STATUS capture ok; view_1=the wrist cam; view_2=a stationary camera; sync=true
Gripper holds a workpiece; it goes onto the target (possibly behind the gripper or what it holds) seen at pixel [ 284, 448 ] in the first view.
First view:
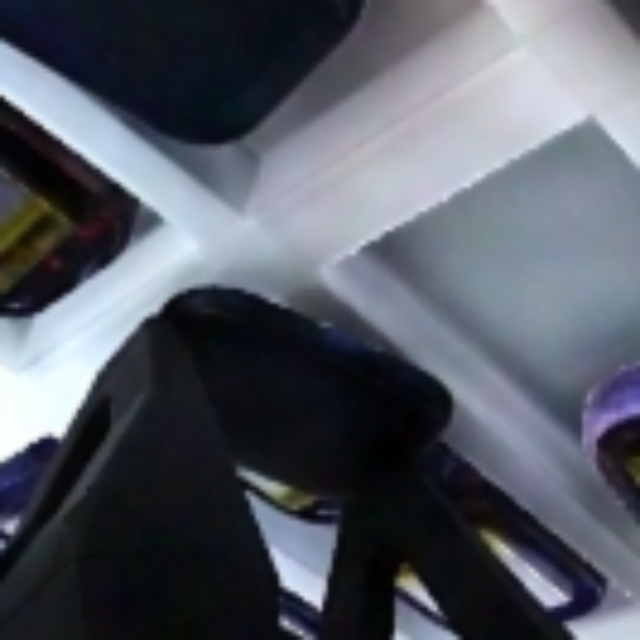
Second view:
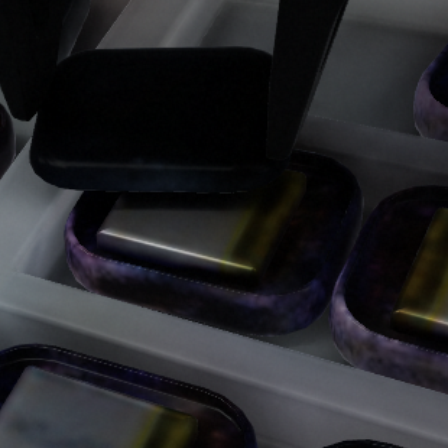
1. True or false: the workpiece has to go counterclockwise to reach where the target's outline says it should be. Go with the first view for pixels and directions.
False.
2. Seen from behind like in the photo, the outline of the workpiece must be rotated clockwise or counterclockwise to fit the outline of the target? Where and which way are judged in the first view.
clockwise
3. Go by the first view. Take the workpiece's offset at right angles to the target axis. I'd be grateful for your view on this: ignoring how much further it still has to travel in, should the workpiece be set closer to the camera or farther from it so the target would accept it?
farther
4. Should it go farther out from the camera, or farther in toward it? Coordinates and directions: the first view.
Farther out from the camera, 19.0 mm.
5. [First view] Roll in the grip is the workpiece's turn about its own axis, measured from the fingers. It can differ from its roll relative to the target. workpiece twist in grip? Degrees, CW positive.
-11.4°
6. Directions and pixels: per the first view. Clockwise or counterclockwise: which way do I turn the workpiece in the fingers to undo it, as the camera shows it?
clockwise
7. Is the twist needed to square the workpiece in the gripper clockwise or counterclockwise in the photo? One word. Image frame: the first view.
clockwise
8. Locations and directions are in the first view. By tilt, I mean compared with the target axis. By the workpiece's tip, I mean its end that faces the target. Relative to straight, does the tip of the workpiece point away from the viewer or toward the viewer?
toward
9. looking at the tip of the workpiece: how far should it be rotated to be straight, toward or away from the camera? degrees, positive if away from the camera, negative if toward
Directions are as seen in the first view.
+2.0°
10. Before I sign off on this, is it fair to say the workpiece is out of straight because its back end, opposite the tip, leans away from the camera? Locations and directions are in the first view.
Yes
